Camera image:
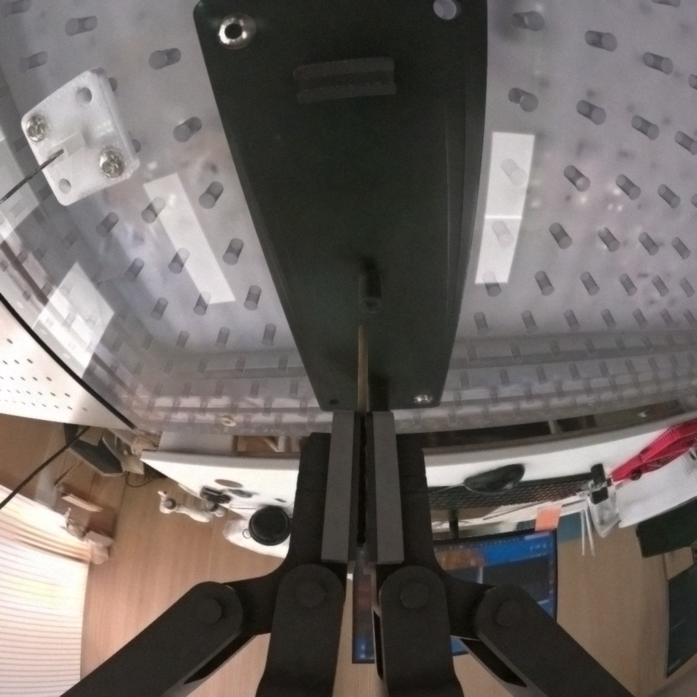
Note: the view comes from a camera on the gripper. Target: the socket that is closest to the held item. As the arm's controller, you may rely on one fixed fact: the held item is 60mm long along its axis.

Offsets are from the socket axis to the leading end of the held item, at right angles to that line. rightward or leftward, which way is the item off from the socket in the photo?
leftward

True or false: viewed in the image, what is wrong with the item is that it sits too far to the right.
False

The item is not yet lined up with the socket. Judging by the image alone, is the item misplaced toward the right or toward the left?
Toward the left

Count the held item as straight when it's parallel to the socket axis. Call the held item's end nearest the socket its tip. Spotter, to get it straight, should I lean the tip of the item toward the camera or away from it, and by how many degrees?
Away from the camera, 5°

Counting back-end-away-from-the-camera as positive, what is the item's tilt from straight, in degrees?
5 degrees

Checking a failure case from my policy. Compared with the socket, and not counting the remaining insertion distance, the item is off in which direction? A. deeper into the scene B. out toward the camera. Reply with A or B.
B
